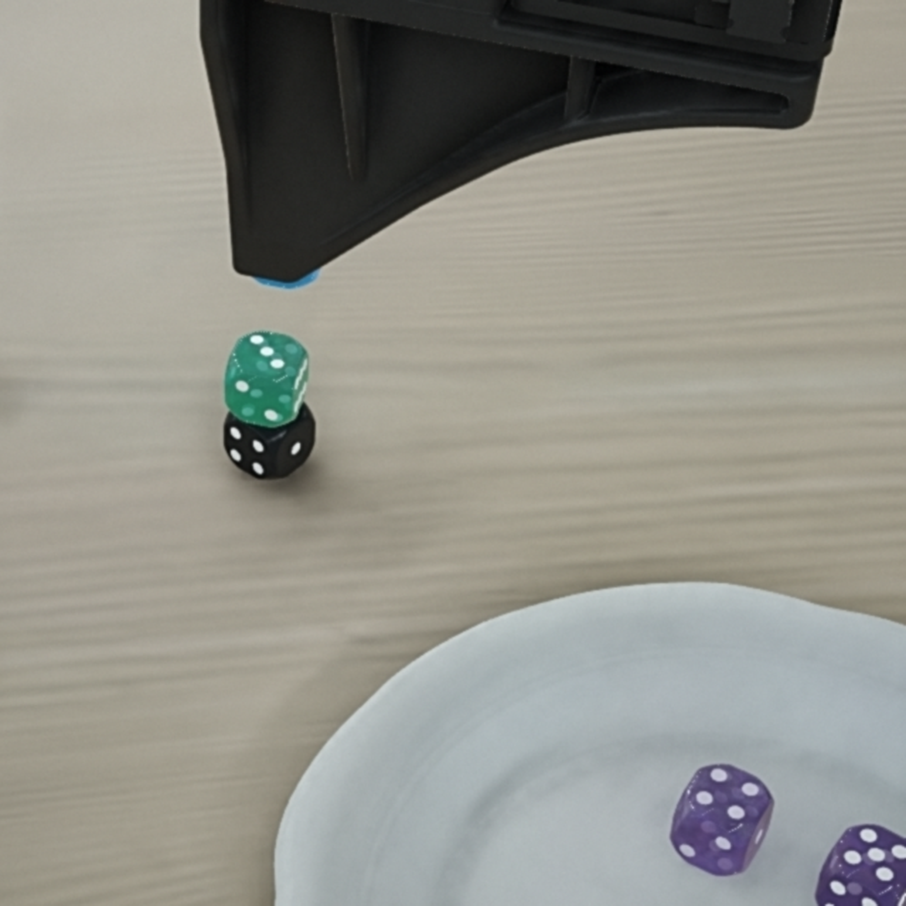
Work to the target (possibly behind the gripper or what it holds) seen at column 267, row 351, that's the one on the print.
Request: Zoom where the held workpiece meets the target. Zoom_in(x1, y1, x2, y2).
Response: zoom_in(170, 200, 380, 410)
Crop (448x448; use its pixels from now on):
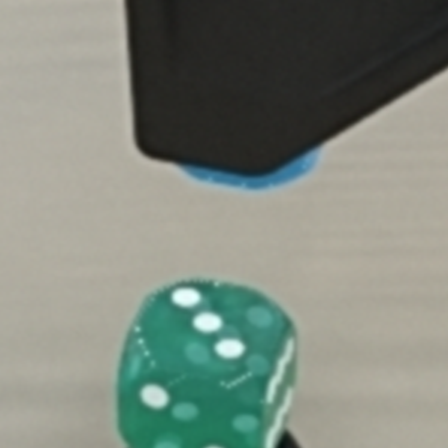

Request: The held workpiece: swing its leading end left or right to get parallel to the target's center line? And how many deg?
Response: Left, 1 degree

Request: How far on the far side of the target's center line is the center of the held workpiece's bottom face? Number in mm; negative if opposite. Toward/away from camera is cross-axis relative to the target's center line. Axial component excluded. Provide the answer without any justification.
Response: -0.7

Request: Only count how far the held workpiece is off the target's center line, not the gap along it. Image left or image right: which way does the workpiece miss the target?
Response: Image right

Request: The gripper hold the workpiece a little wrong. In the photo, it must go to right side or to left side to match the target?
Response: Left side
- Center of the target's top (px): [207, 322]
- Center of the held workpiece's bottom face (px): [246, 145]
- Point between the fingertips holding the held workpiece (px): [234, 106]
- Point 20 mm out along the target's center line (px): [209, 151]
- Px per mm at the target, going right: 10.9
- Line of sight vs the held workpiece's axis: 52 degrees
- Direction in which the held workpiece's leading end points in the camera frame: [-0.05, 0.74, 0.67]
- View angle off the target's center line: 50 degrees
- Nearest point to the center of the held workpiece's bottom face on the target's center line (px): [209, 139]
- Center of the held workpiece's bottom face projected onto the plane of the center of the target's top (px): [243, 328]
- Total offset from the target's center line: 3.4 mm
